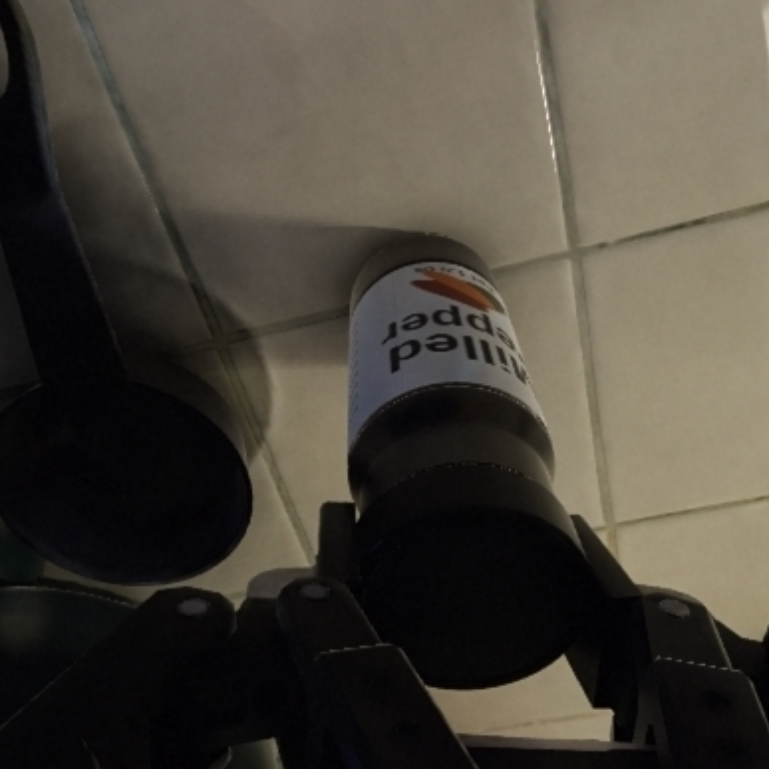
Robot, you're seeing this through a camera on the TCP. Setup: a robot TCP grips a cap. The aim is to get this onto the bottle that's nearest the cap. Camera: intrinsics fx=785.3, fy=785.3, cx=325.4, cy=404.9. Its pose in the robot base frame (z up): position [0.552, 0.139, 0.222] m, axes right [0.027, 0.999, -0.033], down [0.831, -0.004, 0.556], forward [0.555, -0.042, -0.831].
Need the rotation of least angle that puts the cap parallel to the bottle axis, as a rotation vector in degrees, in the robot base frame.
[1, 4, 0]
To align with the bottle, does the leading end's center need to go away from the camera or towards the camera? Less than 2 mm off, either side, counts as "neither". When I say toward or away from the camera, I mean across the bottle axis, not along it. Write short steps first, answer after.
Leading end at (460, 557), bottle at (461, 541)
Gap along the axis ≈ 1.7 mm
Pushed straight on, it lands at (459, 551)
Its miss has a component of 9.3 px away from the camera
Scale that way ≈ 3.72 px/mm
Offset = 9.3 / 3.72 = 2.5 mm
So: Towards
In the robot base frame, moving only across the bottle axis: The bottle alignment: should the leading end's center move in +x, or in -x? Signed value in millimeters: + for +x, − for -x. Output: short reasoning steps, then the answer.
Move right ≈ 0.6 mm, along [-0.18, 0.98, 0.00]
Move away from the camera ≈ -2.5 mm, along [0.98, 0.18, 0.00]
x: 0.6 × -0.18 + -2.5 × 0.98 = -2.6 mm
So: -2.6
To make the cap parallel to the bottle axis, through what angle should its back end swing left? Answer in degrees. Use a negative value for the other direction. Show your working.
Leading end at (460, 557)
10 mm back along its center line: (467, 593)
If it were straight, that would be at (466, 596)
The difference has a component of 1.2 px right
At about 5.49 px/mm, that's 1.2 / 5.49 = 0.2 mm
Its back end leans asin(0.2 / 10) = 1° that way, so its leading end points left
So: 1
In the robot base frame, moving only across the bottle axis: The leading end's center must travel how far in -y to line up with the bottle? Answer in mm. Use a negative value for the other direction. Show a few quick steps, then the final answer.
Move right ≈ 0.6 mm, along [-0.18, 0.98, 0.00]
Move away from the camera ≈ -2.5 mm, along [0.98, 0.18, 0.00]
y: 0.6 × 0.98 + -2.5 × 0.18 = 0.1 mm
So: -0.1
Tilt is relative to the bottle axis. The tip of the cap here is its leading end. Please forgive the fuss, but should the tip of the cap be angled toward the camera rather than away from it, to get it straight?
Yes
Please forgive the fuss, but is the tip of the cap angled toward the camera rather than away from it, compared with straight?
No
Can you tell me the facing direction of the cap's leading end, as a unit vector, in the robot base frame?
[0.07, -0.01, -1.00]
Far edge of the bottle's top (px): (471, 611)
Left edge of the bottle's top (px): (360, 554)
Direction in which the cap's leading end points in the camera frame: [0.03, -0.49, 0.87]
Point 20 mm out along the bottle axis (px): (473, 622)
